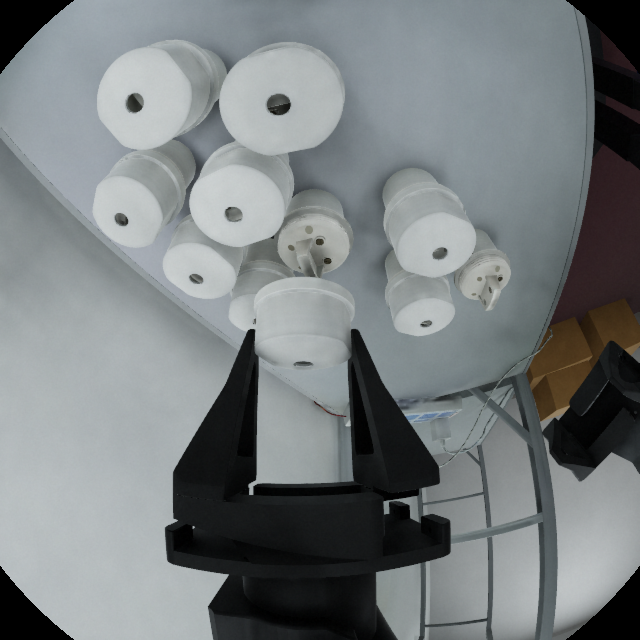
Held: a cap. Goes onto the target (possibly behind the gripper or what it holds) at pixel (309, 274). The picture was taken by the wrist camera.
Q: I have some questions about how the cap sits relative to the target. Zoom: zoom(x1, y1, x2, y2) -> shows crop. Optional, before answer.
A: zoom(220, 210, 400, 390)
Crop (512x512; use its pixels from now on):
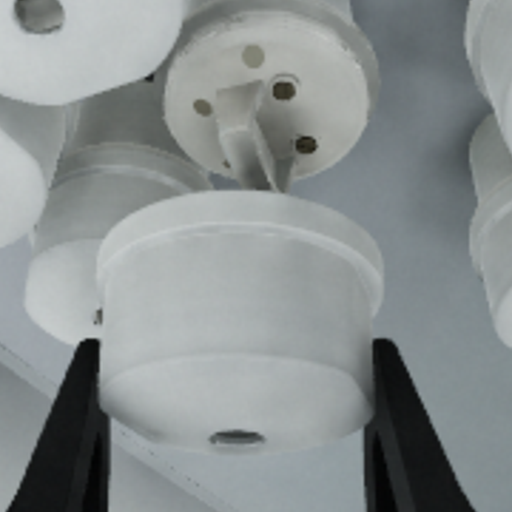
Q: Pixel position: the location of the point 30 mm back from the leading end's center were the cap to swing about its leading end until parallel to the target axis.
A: [235, 421]
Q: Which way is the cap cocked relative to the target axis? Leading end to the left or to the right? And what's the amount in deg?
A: left, 1°
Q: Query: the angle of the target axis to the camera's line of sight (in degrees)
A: 45°
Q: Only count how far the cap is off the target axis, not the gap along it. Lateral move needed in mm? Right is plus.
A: 2.1 mm
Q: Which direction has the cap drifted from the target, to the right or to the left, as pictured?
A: It has drifted to the left.
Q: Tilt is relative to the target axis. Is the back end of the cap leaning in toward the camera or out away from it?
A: away
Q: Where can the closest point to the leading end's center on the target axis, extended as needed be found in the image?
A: [251, 263]
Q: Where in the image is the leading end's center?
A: [239, 271]
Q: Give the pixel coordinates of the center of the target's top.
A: [253, 182]
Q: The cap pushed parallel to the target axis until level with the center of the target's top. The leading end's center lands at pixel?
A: [242, 190]
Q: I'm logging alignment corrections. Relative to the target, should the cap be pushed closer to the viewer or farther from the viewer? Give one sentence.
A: It should be pushed closer to the viewer.
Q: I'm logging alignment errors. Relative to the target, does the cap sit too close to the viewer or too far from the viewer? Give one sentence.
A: It sits too far from the viewer.
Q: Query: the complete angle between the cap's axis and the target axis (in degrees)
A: 9°
